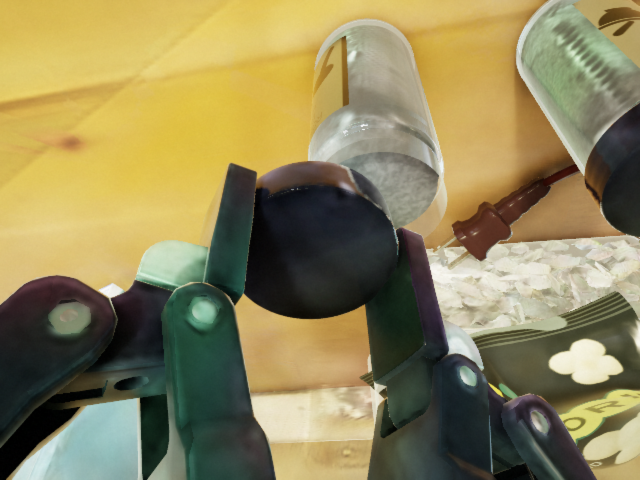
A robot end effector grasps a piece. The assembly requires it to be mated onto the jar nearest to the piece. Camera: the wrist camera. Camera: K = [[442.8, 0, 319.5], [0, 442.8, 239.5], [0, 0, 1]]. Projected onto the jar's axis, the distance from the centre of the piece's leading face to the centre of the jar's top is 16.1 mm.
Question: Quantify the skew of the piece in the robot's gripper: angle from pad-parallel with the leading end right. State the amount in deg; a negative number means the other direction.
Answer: 2
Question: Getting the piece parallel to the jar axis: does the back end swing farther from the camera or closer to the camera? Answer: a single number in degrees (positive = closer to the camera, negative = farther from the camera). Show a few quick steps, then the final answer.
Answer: Leading end at (311, 232)
10 mm back along its center line: (313, 254)
If it were straight, that would be at (310, 258)
The difference has a component of 3.8 px closer to the camera
At about 2.54 px/mm, that's 3.8 / 2.54 = 1.5 mm
Its back end leans asin(1.5 / 10) = 9° that way, so its leading end points farther from the camera
Answer: -9
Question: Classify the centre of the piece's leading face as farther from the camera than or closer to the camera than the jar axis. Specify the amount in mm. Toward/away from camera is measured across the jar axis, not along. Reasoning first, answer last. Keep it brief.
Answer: Leading end at (311, 232), jar at (376, 190)
Gap along the axis ≈ 16.1 mm
Pushed straight on, it lands at (313, 194)
Its miss has a component of 3.0 px farther from the camera
Scale that way ≈ 2.53 px/mm
Offset = 3.0 / 2.53 = 1.2 mm
Answer: farther, 1.2 mm
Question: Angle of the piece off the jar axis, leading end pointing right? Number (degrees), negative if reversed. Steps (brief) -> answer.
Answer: Leading end at (311, 232)
10 mm back along its center line: (313, 254)
If it were straight, that would be at (310, 258)
The difference has a component of 3.2 px right
At about 3.77 px/mm, that's 3.2 / 3.77 = 0.8 mm
Its back end leans asin(0.8 / 10) = 5° that way, so its leading end points left
Answer: -5
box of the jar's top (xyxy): [315, 138, 438, 232]
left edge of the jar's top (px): (314, 191)
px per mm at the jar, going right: 3.3
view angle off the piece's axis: 36 degrees
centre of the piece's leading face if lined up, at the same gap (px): (379, 227)
